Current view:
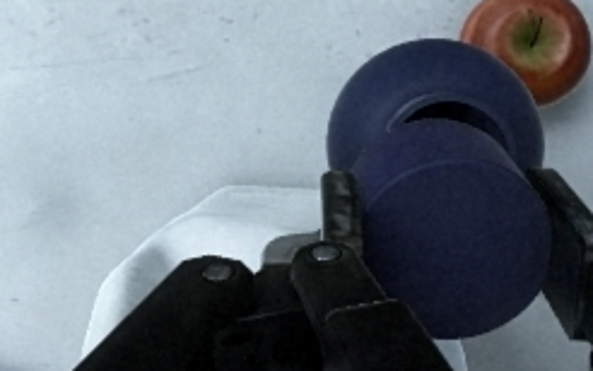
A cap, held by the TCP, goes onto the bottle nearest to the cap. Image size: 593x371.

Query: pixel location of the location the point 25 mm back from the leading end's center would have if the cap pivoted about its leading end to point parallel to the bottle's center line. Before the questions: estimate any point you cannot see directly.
[441, 219]
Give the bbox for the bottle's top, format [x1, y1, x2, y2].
[382, 94, 516, 225]
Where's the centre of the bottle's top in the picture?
[448, 160]
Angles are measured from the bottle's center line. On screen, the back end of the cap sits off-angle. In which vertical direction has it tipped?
Down
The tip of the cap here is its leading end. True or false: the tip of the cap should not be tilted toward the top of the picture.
True
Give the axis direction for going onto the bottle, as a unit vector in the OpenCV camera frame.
[0.12, -0.05, 0.99]
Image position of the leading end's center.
[430, 200]
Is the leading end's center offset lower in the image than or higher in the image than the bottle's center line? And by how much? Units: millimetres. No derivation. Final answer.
lower, 7 mm
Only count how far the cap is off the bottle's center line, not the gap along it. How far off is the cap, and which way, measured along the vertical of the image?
7 mm toward the bottom
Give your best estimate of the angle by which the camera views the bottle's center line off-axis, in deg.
9°
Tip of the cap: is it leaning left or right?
Left.
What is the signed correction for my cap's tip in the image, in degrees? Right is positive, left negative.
5°
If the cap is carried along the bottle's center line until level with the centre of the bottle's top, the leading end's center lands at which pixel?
[422, 186]
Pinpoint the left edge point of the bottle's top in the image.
[380, 159]
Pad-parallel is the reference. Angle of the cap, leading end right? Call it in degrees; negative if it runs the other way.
0
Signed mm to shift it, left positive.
-7 mm
